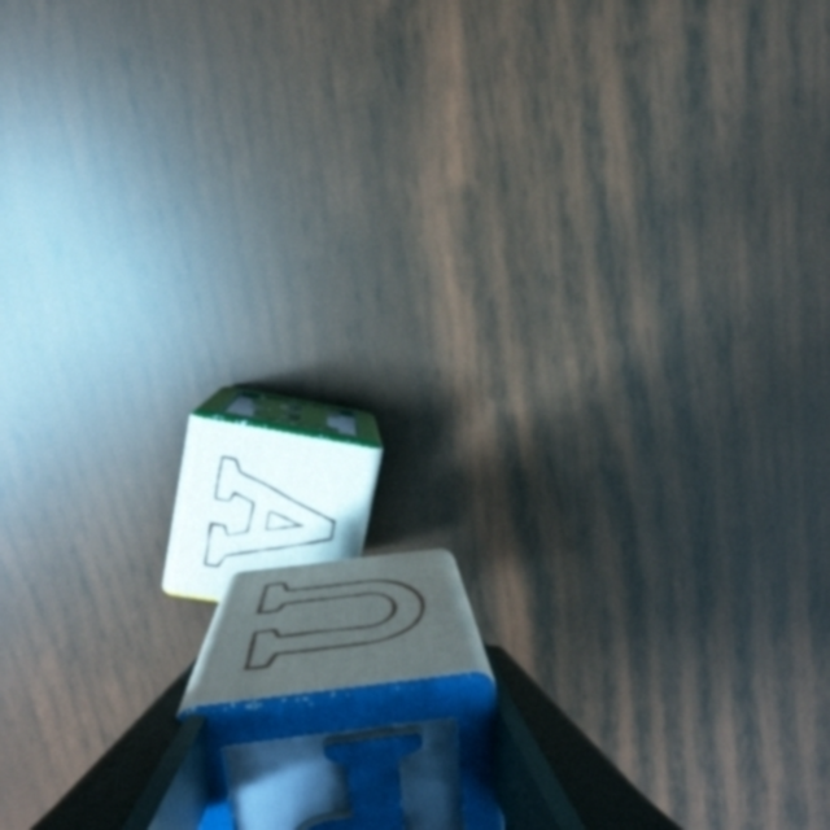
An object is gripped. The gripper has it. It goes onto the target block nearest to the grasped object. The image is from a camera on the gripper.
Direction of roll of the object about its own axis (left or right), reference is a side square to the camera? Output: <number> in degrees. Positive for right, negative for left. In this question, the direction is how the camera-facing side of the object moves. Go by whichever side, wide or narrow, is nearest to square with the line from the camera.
-6
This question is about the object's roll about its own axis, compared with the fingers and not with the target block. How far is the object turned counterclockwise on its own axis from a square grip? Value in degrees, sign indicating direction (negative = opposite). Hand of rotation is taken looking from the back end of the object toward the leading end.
7
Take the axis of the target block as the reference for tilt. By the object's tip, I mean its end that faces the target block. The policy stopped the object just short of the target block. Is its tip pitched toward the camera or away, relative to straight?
Its tip is pitched toward the camera.
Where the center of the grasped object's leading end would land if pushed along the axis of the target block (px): (350, 602)
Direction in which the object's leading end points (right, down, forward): [-0.08, -0.23, 0.97]
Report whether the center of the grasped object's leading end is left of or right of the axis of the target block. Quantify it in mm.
Right, 13.9 mm
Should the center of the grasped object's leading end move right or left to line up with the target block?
Left
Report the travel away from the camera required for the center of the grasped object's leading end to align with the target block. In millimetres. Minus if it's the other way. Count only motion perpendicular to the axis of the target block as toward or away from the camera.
-12.8
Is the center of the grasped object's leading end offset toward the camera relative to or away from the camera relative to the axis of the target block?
Away
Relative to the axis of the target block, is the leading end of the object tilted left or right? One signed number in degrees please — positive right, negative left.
1
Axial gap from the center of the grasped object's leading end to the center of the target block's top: 17.8 mm
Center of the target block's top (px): (271, 520)
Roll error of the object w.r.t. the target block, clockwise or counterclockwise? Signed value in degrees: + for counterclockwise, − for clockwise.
17
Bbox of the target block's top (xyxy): [160, 409, 383, 623]
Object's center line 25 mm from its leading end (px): (351, 789)
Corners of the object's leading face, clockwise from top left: (226, 569), (452, 544), (467, 738), (256, 765)
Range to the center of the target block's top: 11.7 cm
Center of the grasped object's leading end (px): (352, 657)
